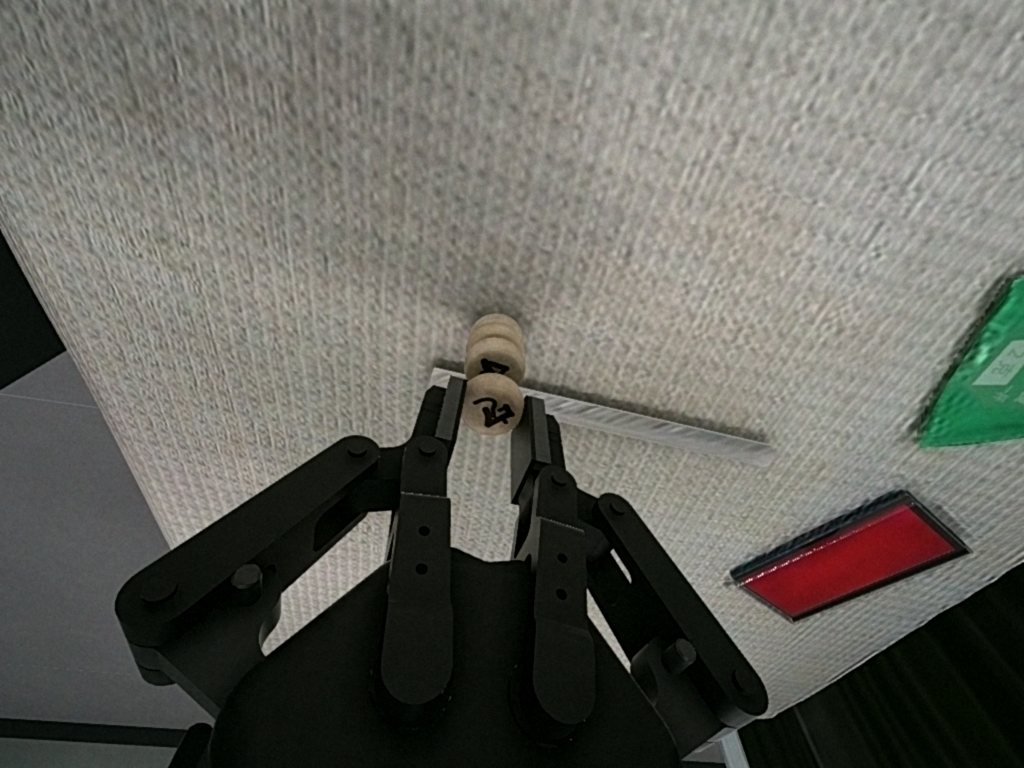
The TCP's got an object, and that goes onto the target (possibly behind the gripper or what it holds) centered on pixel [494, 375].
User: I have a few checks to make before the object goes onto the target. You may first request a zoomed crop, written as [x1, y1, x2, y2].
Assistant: [410, 330, 540, 460]
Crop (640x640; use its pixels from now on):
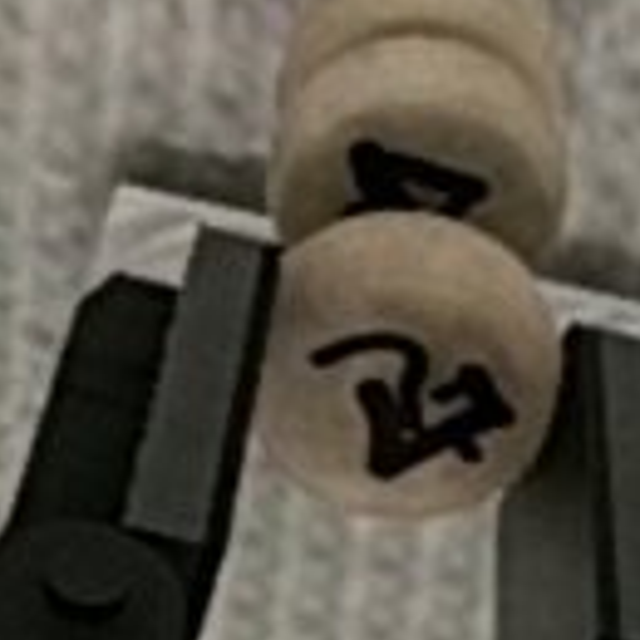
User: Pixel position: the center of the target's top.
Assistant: (414, 223)
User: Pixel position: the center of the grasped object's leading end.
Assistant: (405, 326)
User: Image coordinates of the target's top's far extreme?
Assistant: (405, 336)
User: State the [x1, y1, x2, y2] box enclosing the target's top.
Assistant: [273, 100, 557, 335]
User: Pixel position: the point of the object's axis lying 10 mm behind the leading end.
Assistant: (398, 403)
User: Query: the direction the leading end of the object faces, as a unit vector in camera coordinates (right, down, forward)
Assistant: [0.01, -0.57, 0.82]
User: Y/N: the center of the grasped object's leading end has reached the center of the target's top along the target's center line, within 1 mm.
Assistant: no
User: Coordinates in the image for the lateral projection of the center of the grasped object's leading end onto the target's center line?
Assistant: (411, 270)
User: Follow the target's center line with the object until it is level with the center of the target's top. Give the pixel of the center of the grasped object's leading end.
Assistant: (408, 278)
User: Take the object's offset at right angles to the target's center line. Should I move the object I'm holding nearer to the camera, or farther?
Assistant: I should move it nearer.
